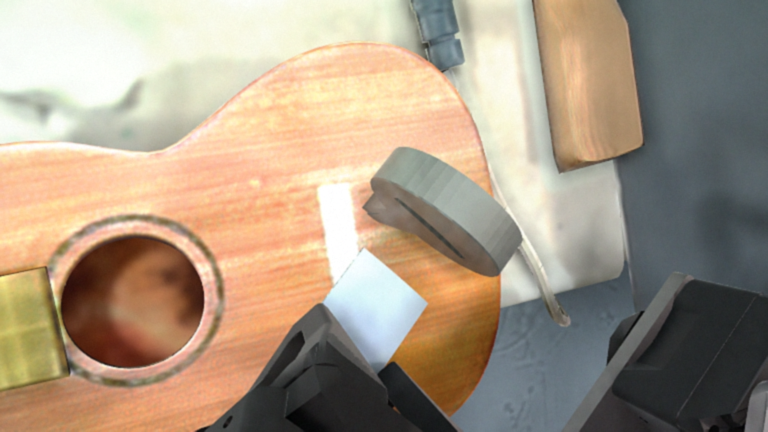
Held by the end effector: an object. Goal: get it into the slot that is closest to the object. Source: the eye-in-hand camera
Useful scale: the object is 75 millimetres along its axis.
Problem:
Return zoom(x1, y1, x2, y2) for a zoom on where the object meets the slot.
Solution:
zoom(280, 150, 510, 380)
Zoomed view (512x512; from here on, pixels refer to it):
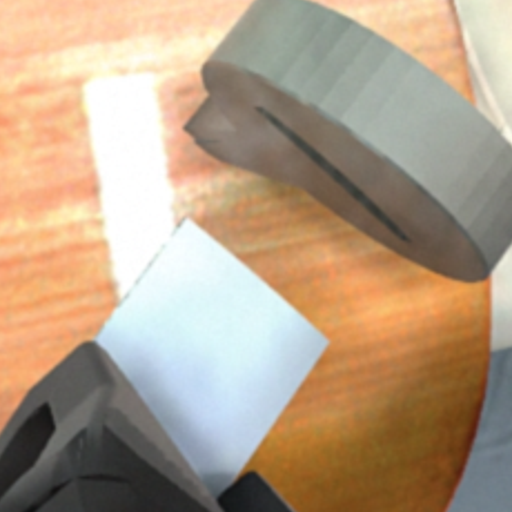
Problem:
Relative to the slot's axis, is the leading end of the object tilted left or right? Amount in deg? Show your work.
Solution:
Leading end at (259, 280)
20 mm back along its center line: (188, 378)
If it were straight, that would be at (186, 377)
The difference has a component of 2.0 px right
At about 6.14 px/mm, that's 2.0 / 6.14 = 0.3 mm
Its back end leans asin(0.3 / 20) = 1° that way, so its leading end points left
Answer: 1° left
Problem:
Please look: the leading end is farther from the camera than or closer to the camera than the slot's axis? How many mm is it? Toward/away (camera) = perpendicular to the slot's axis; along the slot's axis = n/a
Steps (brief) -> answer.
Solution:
Leading end at (259, 280), slot at (338, 177)
Gap along the axis ≈ 23.5 mm
Pushed straight in, it lands at (342, 170)
Its miss has a component of 7.5 px closer to the camera
Scale that way ≈ 1.23 px/mm
Offset = 7.5 / 1.23 = 6.1 mm
Answer: 6.1 mm closer
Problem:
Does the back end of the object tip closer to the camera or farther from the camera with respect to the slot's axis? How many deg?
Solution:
4° closer
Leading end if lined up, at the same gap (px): (257, 284)
